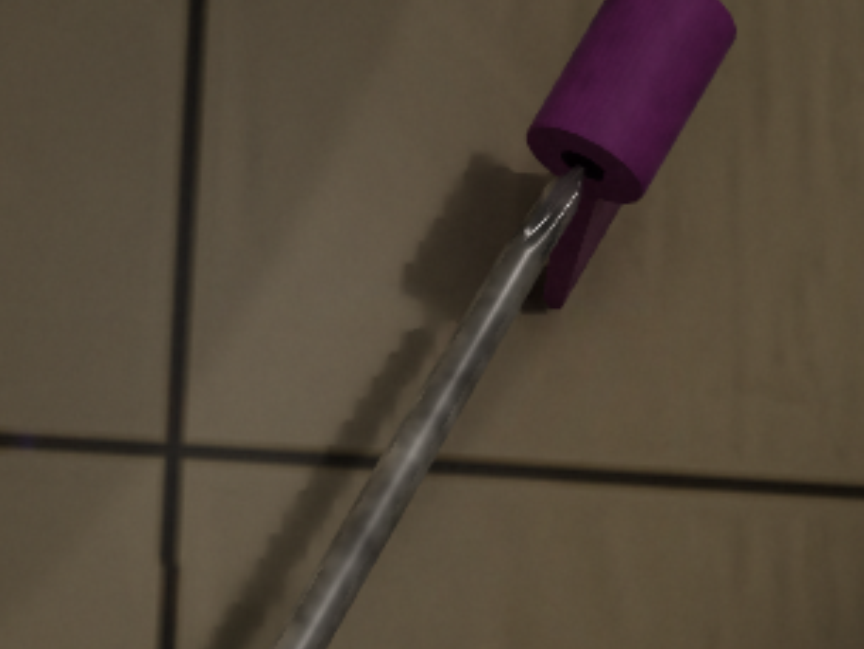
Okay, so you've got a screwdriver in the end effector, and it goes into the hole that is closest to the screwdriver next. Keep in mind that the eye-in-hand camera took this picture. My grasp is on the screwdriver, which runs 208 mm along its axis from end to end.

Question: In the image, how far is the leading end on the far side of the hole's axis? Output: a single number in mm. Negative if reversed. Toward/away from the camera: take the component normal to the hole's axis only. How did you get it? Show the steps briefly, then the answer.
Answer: Leading end at [580, 168], hole at [583, 165]
Gap along the axis ≈ 1.1 mm
Pushed straight in, it lands at [584, 161]
Its miss has a component of 4.8 px closer to the camera
Scale that way ≈ 2.92 px/mm
Offset = 4.8 / 2.92 = 1.6 mm
So: -1.6
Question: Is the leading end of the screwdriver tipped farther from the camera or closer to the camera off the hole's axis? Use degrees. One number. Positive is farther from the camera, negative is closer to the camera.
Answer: 15
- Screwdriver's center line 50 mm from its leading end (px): [398, 478]
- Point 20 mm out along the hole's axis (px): [506, 297]
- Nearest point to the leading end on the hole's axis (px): [579, 173]
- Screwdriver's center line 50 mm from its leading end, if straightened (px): [383, 502]
